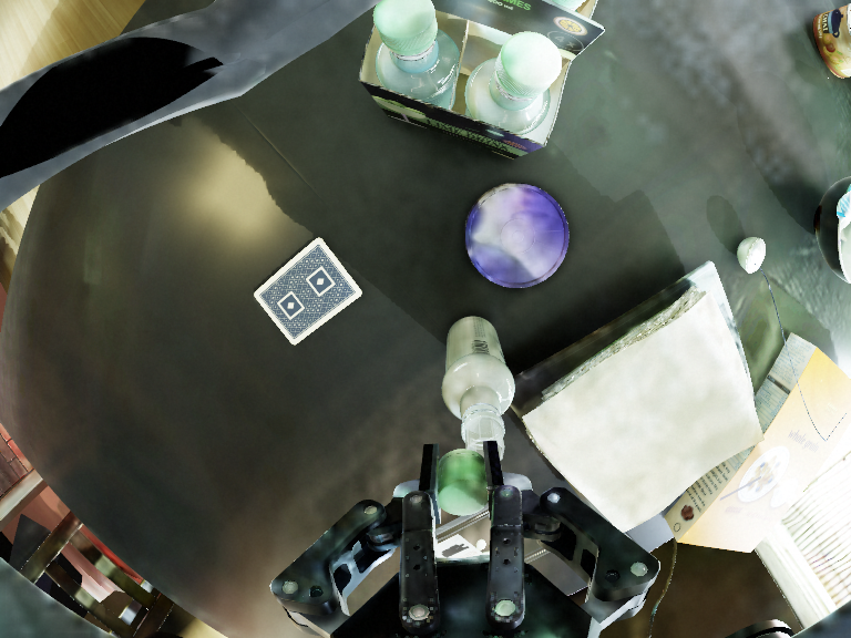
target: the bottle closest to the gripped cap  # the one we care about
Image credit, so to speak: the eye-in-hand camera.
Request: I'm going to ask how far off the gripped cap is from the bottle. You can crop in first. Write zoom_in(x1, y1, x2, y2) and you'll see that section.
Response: zoom_in(370, 390, 510, 530)
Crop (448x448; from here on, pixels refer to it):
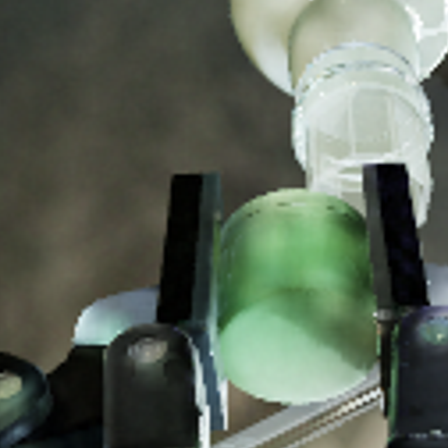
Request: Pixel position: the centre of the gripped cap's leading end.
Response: [295, 249]
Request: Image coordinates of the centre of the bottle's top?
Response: [369, 201]
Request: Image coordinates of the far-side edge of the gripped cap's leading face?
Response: [300, 306]
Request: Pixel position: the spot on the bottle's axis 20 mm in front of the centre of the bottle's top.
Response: [377, 283]
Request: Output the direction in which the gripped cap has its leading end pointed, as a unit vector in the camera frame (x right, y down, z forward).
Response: [0.06, -0.33, 0.94]
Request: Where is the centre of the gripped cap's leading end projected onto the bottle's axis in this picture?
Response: [372, 230]
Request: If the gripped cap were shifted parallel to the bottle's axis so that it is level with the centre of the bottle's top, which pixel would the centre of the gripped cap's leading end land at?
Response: [295, 221]
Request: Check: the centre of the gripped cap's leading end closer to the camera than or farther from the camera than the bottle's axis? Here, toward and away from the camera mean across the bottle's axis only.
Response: Farther
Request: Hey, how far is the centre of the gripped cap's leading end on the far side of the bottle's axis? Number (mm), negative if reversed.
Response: 2.9
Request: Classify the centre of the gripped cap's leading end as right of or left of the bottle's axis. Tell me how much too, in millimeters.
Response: Left, 12.2 mm
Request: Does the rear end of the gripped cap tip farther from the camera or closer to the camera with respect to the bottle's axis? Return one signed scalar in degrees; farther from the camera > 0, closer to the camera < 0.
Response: 0.0
